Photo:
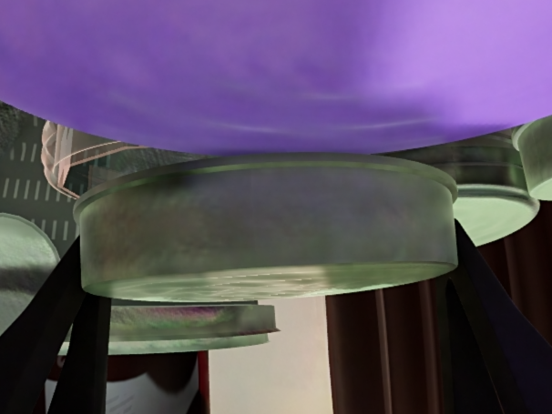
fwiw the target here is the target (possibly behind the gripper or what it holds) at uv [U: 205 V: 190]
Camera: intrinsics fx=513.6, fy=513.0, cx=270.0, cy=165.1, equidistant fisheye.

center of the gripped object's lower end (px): [266, 216]
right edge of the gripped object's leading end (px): [442, 206]
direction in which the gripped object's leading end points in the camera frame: [-0.06, -0.95, 0.31]
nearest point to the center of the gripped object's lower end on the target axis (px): [206, 223]
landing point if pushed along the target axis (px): [265, 181]
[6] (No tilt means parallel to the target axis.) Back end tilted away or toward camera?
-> toward
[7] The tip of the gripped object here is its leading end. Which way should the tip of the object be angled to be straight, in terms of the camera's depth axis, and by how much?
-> Toward the camera, 2°
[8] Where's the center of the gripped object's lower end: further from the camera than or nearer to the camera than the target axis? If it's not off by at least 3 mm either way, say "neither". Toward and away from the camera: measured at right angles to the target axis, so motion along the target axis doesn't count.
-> nearer
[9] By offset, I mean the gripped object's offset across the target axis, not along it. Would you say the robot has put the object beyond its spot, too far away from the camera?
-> No
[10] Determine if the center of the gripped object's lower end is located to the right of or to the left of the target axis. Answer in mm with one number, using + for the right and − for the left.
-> 16
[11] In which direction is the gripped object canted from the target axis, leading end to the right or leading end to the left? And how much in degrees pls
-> left, 1 degree
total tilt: 2 degrees
